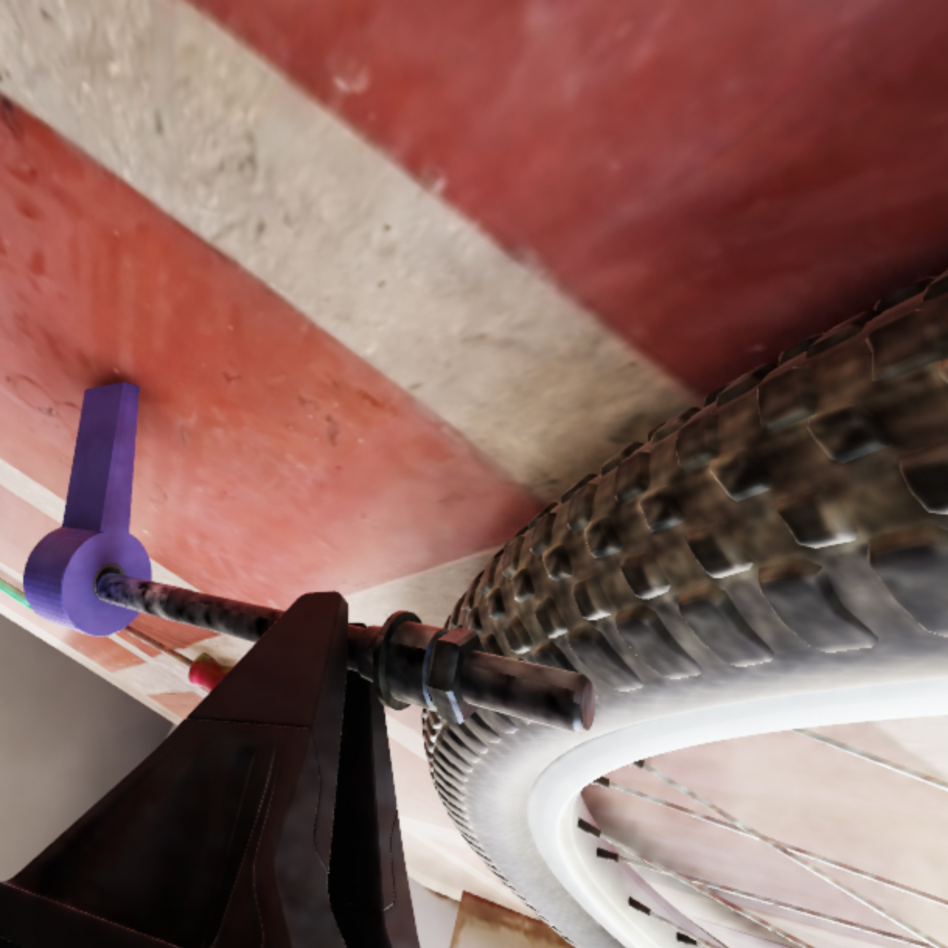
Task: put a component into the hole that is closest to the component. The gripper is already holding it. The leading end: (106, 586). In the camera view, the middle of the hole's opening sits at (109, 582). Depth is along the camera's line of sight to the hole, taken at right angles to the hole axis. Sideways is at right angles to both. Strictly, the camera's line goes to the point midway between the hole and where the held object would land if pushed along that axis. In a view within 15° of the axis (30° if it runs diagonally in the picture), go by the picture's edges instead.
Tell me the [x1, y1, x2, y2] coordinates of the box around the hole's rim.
[95, 566, 123, 598]

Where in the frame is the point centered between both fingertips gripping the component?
(332, 608)

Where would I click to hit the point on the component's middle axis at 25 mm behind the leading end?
(152, 597)

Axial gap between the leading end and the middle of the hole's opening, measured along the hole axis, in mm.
1.2 mm

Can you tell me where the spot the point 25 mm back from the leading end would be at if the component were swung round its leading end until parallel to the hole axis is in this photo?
(152, 597)

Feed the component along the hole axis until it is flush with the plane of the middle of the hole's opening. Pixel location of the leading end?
(104, 586)

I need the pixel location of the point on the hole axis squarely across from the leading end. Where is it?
(111, 582)

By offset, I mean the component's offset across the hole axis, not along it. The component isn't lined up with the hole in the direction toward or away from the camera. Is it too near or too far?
Too near

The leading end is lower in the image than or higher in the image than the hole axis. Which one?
Lower

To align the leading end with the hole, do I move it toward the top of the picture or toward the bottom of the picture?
Up

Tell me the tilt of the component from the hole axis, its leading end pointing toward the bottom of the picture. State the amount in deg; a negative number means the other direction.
-0.4
